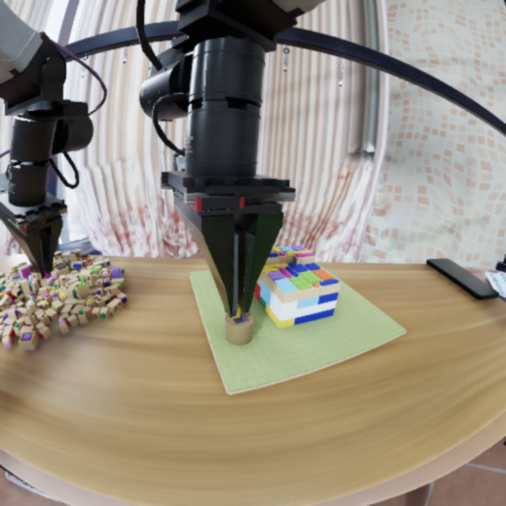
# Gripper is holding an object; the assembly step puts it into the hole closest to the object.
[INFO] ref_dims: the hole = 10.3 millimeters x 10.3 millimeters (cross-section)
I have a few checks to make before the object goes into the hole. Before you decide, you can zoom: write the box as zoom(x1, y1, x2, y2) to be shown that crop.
zoom(180, 260, 280, 360)
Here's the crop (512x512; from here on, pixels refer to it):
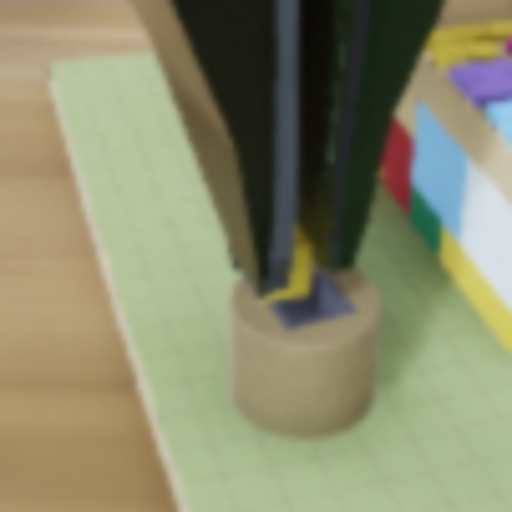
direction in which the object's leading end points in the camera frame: [-0.06, 0.93, 0.35]

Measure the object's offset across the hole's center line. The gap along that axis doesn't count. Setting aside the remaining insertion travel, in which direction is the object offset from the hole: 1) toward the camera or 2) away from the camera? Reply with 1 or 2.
1

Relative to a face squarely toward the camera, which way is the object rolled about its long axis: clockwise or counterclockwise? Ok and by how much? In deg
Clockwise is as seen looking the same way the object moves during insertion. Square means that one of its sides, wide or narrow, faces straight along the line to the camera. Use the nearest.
Hard to tell from this view: probably between 16° clockwise and 27° counterclockwise. I'd look again from closer, or from another side.
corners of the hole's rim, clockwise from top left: x=264, y=289, x=320, y=275, x=348, y=309, x=291, y=324
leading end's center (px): x=278, y=284

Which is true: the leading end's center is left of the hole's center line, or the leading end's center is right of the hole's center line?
left

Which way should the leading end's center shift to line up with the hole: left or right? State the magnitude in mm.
4 mm right
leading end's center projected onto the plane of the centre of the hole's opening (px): x=278, y=314
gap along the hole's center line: 6 mm
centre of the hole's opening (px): x=306, y=299

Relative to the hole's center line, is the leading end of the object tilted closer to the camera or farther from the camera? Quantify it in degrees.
Hard to tell from this view: somewhere between 22° closer and 10° farther. A closer look or another angle would help.

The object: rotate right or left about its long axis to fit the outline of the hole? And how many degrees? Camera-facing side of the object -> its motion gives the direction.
Can't tell exactly from this view: somewhere between 16° left and 27° right. I'd look again from closer, or from another side.
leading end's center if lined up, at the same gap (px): x=307, y=269

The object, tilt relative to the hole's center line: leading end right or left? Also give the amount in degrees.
Hard to tell from this view: somewhere between 17° left and 15° right. A closer look or another angle would help.
